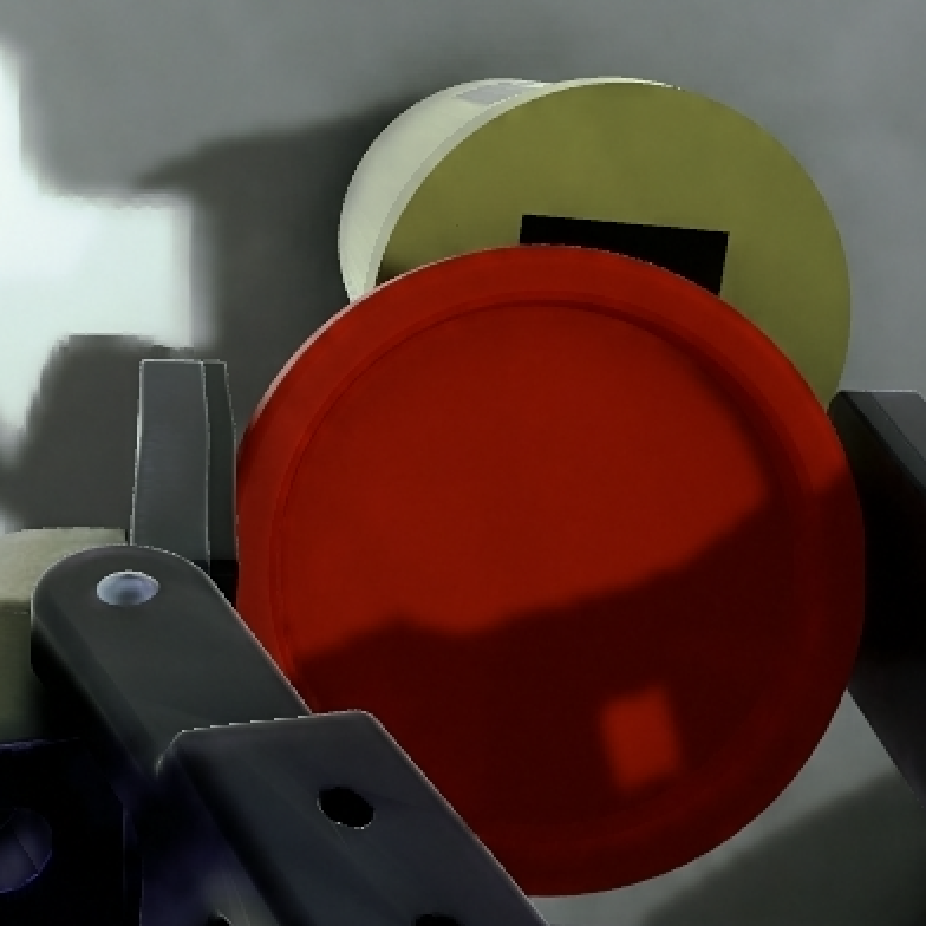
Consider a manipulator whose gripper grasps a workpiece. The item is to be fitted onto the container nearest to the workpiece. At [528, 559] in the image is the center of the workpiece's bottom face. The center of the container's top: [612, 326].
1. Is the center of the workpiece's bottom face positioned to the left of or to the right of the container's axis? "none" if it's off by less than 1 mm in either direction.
Left

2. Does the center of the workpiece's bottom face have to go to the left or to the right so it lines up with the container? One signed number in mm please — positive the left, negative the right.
-13.6

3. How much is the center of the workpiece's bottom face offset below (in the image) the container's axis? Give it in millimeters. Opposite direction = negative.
13.5

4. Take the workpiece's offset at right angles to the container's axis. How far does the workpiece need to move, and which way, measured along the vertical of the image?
13.5 mm toward the top

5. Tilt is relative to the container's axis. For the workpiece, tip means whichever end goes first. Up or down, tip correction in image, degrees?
Up 12°

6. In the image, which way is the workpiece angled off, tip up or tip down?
Tip down

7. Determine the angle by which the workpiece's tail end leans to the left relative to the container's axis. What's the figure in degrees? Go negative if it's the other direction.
2

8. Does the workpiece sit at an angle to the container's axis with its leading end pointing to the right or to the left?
Right
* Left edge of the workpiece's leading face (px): [217, 564]
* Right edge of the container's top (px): [852, 323]
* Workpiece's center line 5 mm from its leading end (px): [541, 566]
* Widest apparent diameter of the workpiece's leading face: 626 px
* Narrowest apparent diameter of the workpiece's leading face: 615 px
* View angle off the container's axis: 20°
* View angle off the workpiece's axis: 13°
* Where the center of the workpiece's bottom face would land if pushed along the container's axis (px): [464, 468]
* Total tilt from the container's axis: 13°
